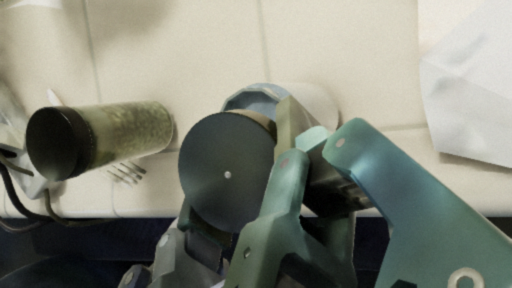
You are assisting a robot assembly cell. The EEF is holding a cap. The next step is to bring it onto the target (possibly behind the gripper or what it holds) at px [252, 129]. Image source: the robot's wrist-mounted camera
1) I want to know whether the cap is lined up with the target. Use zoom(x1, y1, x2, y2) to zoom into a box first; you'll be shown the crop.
zoom(180, 40, 400, 260)
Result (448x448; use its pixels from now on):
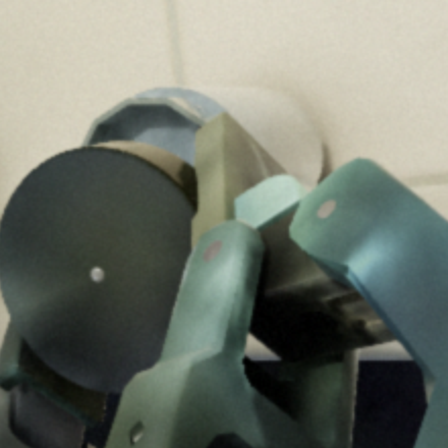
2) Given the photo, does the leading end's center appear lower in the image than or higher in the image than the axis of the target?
lower
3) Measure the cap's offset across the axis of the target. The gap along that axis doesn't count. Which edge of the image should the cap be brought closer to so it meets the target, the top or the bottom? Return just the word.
top
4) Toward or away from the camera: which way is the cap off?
Toward the camera
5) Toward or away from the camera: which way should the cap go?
Away from the camera
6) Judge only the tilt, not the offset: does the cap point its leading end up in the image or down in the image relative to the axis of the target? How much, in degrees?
up, 1.8 degrees
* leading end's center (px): x=129, y=258
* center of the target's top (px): x=147, y=182
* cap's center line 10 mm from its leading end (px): x=104, y=271
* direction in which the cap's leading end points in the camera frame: [0.42, -0.17, 0.89]
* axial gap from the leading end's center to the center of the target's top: 29 mm
